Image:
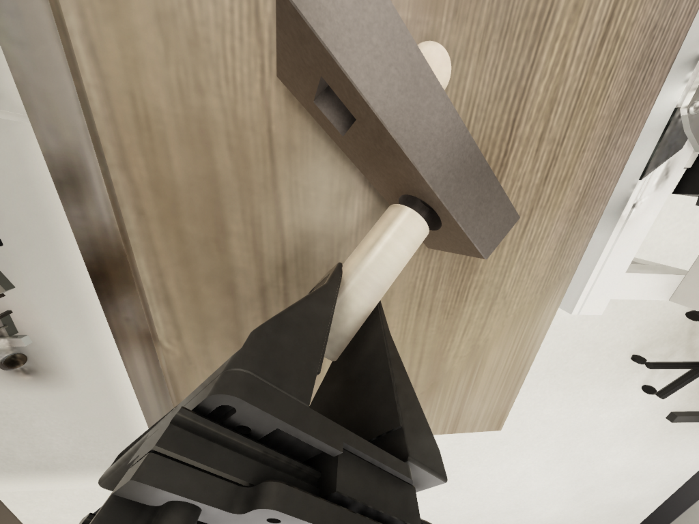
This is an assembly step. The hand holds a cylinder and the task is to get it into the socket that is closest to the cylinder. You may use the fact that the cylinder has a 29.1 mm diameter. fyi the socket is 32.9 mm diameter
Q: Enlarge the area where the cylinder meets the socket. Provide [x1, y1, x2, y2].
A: [290, 140, 480, 330]
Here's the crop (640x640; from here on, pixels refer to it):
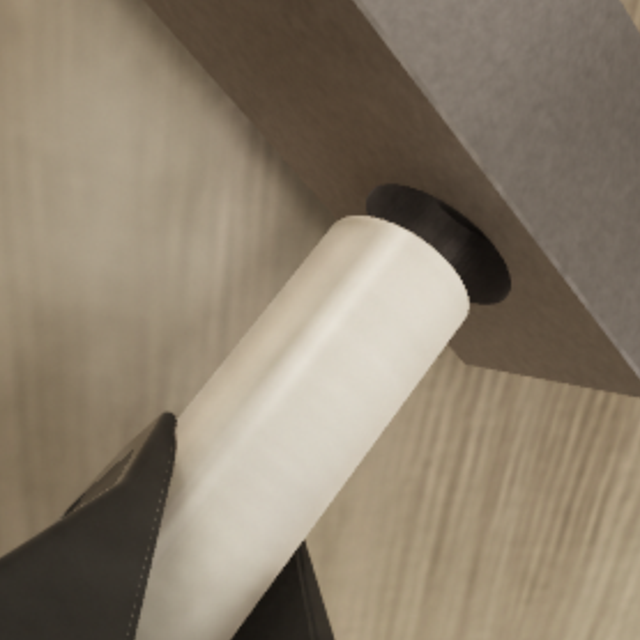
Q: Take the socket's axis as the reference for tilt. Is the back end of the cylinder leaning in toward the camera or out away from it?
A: toward
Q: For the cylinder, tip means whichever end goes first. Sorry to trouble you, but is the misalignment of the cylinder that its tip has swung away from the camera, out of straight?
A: Yes
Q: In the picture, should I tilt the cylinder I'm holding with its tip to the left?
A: No
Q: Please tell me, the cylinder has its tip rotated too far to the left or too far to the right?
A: Too far to the left.
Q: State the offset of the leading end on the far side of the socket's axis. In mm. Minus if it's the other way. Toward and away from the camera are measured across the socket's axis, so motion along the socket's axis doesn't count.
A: -7
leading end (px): (396, 274)
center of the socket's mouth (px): (434, 247)
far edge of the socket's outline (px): (412, 272)
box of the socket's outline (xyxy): [366, 184, 510, 304]
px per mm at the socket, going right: 5.2
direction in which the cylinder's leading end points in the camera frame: [0.61, -0.77, 0.19]
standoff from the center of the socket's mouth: 12 mm
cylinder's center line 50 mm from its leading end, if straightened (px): (219, 484)
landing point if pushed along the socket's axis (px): (436, 226)
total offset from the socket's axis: 7 mm
